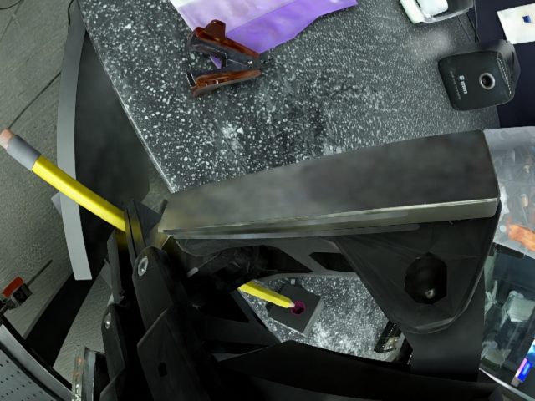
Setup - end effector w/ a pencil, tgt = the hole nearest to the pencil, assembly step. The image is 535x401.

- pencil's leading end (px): (296, 306)
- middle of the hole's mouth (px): (297, 308)
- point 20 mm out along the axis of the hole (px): (293, 302)
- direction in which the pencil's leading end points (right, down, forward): [0.62, 0.52, 0.59]
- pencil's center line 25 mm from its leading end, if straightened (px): (289, 298)
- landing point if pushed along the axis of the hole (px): (297, 308)
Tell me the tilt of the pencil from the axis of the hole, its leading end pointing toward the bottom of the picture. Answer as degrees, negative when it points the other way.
3
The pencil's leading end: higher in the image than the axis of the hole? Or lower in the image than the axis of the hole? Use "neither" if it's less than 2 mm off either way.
neither
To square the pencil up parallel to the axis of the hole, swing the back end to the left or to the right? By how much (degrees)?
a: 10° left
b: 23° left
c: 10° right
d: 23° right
d
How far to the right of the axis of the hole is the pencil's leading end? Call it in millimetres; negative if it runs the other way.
-0.4
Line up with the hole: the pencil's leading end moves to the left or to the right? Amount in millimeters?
0.4 mm right
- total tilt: 23°
